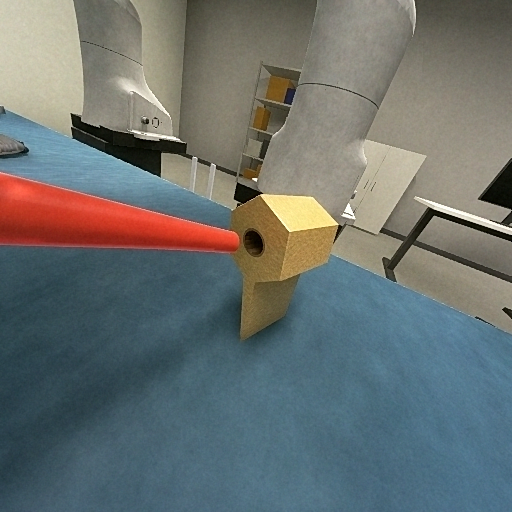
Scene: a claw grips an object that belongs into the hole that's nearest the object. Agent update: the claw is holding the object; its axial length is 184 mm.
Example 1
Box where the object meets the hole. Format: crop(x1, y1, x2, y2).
crop(130, 180, 300, 350)
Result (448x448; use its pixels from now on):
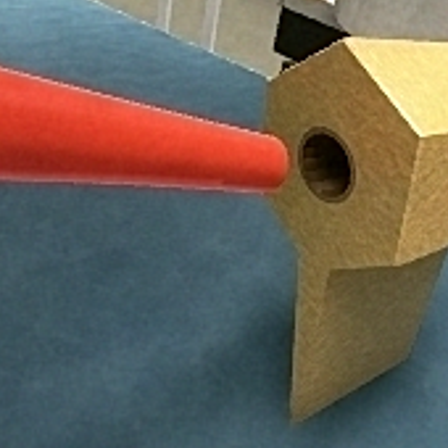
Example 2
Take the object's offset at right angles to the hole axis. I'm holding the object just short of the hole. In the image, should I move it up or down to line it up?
down
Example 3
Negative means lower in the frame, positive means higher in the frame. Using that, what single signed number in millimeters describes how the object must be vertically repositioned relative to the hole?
-1.5 mm
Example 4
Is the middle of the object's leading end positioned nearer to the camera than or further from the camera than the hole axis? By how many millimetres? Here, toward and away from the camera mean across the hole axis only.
nearer, 1.1 mm
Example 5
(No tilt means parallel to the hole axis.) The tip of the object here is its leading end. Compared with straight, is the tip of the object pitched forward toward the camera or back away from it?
The tip is pitched back away from the camera.
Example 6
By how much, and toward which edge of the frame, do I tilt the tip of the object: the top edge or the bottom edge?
12° toward the top edge
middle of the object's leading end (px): [268, 164]
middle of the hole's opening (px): [325, 165]
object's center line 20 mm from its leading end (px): [139, 145]
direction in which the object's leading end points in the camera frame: [0.62, 0.06, 0.78]
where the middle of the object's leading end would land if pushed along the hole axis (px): [328, 155]
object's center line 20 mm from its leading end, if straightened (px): [129, 186]
